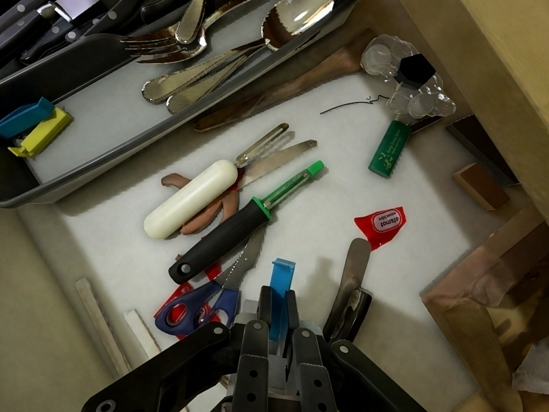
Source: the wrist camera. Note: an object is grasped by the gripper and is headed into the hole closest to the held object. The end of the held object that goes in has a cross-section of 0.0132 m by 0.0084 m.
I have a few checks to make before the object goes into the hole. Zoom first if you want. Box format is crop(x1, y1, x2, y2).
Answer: crop(210, 260, 310, 360)
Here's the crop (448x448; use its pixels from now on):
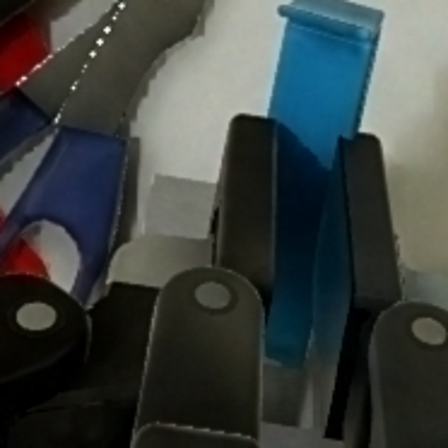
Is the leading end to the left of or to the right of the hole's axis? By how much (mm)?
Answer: Left, 0.9 mm
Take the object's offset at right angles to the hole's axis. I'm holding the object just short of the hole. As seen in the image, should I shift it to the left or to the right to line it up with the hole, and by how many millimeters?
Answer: To the right, 0.9 mm
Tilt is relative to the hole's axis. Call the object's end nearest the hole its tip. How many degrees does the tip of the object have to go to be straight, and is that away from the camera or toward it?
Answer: 4°, away from the camera
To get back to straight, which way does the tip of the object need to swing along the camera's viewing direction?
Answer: Away from the camera
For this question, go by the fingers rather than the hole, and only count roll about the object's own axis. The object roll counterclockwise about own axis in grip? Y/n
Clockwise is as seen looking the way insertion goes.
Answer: No
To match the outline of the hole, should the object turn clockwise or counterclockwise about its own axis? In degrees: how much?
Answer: Counterclockwise, 14 degrees
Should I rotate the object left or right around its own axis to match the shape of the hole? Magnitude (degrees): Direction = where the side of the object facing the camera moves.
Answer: Right, 14 degrees
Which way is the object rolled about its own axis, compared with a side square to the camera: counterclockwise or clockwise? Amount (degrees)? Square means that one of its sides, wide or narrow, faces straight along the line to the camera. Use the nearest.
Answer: Clockwise, 6 degrees
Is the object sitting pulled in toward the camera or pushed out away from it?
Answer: Pushed out away from the camera, 3.5 mm.
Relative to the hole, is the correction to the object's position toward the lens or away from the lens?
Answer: Toward the lens
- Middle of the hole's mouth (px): (262, 392)
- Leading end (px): (267, 340)
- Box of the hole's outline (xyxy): [209, 356, 312, 429]
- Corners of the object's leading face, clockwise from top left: (235, 310), (314, 336), (302, 372), (220, 344)
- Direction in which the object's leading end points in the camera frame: [-0.18, 0.96, 0.22]
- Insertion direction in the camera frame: [-0.18, 0.94, 0.29]
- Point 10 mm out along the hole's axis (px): (274, 340)
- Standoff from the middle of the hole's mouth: 6.4 mm
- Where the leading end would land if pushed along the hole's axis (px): (260, 372)
